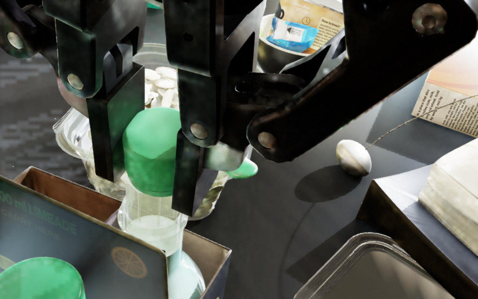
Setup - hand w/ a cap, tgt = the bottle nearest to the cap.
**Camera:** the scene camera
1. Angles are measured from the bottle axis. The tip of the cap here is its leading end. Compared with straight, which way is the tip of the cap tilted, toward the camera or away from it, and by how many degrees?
Away from the camera, 14°
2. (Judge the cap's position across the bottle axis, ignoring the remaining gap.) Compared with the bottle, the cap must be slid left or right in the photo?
Left
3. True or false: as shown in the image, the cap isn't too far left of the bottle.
True
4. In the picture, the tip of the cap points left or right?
right
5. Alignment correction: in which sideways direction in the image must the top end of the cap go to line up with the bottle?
Right
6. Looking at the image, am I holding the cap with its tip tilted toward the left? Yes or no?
No
